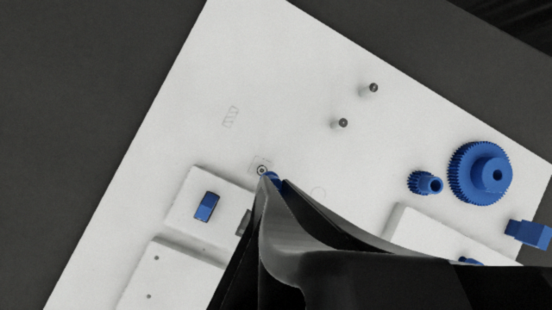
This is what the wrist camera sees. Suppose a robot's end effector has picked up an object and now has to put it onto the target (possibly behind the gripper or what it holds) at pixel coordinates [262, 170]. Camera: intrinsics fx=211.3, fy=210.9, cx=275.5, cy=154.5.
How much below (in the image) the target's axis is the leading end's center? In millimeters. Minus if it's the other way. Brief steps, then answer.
Leading end at (269, 180), target at (262, 170)
Gap along the axis ≈ 15.6 mm
Pushed straight on, it lands at (266, 177)
Its miss has a component of 6.9 px toward the bottom of the picture
Scale that way ≈ 1.28 px/mm
Offset = 6.9 / 1.28 = 5.4 mm
Answer: +5.4

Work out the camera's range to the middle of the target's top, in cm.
16.6 cm

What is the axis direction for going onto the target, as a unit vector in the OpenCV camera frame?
[-0.14, -0.02, 0.99]

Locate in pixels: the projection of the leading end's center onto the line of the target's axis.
(263, 172)
